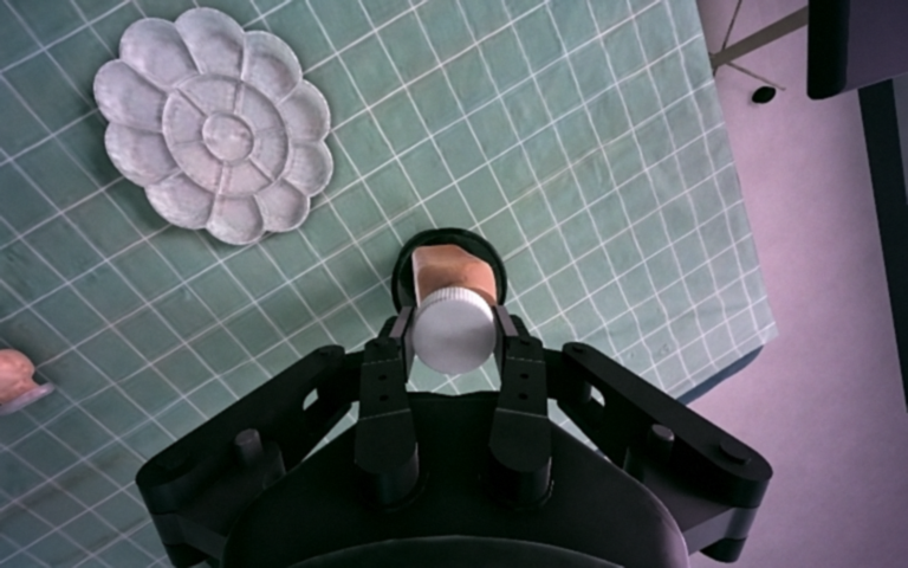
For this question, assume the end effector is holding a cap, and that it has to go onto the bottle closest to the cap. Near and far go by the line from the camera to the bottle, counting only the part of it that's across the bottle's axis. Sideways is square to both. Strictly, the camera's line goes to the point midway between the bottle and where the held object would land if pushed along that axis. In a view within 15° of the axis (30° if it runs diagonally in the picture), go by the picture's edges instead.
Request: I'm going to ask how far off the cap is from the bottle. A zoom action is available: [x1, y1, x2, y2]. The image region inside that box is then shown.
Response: [330, 240, 520, 430]
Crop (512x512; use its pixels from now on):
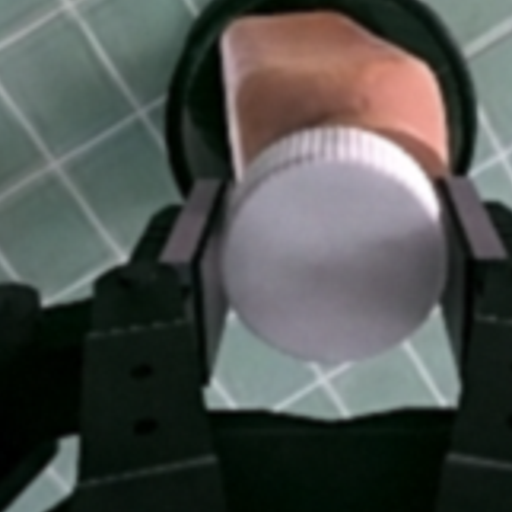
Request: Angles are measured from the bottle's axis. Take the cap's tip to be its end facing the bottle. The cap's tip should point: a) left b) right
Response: a
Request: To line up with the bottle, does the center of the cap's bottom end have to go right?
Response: Yes
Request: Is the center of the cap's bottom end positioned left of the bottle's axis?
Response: Yes
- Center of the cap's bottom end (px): x=333, y=227
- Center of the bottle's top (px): x=374, y=211
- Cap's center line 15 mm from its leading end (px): x=333, y=264
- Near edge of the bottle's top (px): x=335, y=138
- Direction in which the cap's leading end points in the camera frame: [0.00, -0.29, 0.96]
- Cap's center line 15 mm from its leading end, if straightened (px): x=347, y=257
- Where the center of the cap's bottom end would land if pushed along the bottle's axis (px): x=328, y=216
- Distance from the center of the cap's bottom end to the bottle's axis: 9.6 mm
